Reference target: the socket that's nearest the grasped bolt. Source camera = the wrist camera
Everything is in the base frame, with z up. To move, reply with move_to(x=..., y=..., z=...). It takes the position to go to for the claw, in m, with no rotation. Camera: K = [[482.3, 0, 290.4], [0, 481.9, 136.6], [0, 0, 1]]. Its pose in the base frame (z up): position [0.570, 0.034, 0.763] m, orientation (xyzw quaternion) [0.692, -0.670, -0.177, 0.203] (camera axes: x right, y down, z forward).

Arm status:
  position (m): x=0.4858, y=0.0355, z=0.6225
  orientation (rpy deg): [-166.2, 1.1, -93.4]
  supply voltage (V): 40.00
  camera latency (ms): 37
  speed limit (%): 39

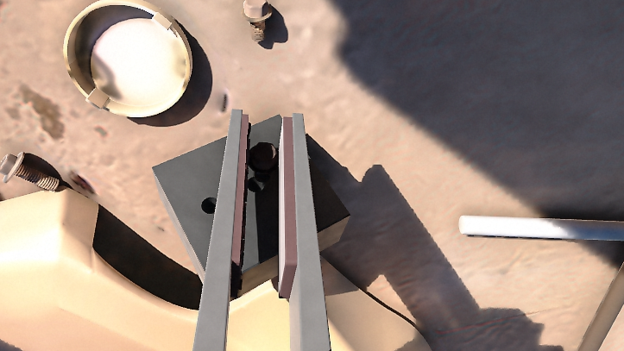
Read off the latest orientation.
[-166.2, 1.1, -93.4]

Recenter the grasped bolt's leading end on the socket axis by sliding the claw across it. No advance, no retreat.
move_to(x=0.4850, y=0.0378, z=0.6246)
